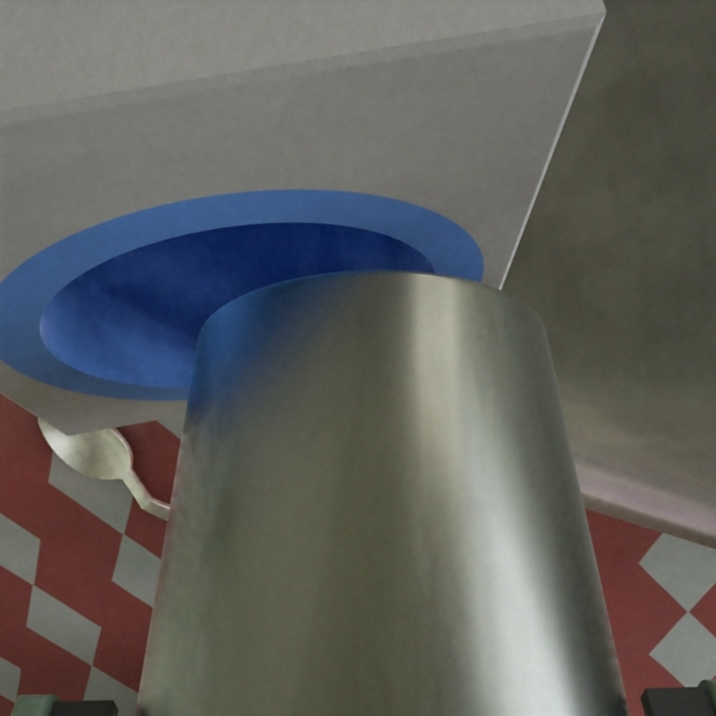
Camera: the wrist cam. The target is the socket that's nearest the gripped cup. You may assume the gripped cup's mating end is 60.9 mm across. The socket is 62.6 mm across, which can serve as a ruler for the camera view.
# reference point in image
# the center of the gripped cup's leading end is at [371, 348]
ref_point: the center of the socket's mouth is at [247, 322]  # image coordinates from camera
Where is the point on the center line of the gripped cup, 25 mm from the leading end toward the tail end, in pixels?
[375, 506]
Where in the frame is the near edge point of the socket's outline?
[213, 228]
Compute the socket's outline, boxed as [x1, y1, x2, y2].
[40, 222, 435, 387]
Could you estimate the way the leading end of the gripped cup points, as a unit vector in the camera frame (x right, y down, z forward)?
[-0.02, -0.93, 0.37]
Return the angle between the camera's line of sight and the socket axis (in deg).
67
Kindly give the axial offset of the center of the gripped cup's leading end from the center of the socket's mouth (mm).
8.6
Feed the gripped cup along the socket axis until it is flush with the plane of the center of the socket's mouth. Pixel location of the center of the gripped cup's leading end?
[361, 300]
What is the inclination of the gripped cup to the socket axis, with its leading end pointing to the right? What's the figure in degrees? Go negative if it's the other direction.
10
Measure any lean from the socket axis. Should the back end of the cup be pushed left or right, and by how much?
Right, 10°
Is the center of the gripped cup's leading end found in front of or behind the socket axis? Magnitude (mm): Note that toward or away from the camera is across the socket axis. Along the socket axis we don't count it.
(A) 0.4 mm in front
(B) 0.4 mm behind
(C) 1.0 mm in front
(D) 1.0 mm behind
C
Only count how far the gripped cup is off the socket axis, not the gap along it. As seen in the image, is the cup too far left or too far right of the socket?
Too far right
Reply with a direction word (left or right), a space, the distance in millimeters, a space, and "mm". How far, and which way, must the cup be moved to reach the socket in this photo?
left 18.8 mm
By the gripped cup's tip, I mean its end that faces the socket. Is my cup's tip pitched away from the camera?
Yes.
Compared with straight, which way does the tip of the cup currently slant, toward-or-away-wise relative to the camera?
Away from the camera
